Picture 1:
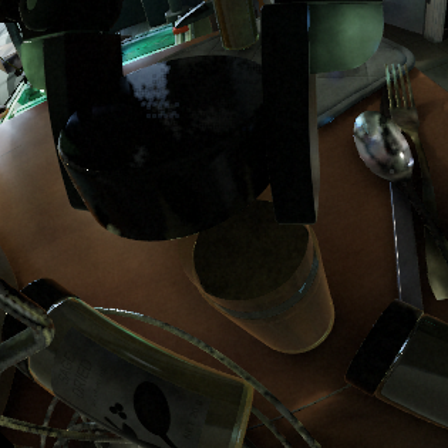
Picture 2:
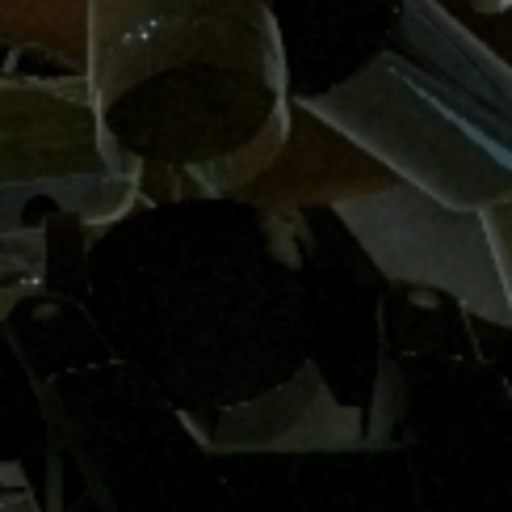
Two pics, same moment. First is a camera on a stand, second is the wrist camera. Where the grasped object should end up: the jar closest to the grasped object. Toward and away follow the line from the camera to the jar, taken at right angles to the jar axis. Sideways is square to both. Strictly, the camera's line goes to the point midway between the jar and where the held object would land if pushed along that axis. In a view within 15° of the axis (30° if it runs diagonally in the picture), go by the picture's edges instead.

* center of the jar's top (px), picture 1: (248, 248)
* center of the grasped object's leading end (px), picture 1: (180, 157)
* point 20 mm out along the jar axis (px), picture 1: (228, 214)
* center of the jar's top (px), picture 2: (188, 106)
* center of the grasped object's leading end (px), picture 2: (192, 286)
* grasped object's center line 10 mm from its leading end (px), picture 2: (198, 326)
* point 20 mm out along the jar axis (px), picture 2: (196, 177)
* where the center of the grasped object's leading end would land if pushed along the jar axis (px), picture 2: (175, 114)
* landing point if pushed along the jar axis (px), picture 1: (239, 255)
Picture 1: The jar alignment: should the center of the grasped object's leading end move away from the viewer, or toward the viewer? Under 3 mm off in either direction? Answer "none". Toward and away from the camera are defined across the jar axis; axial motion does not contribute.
none
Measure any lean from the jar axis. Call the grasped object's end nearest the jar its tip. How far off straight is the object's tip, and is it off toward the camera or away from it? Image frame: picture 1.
7.5°, toward the camera
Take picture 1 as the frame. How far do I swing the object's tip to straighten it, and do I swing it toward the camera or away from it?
7.5°, away from the camera
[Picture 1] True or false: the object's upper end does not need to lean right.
true
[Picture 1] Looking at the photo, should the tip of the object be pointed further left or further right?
It should be pointed further right.
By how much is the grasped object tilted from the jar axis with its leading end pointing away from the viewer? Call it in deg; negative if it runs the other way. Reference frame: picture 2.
9.7
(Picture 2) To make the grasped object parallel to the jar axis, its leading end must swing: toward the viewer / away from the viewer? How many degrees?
toward, 9.7°
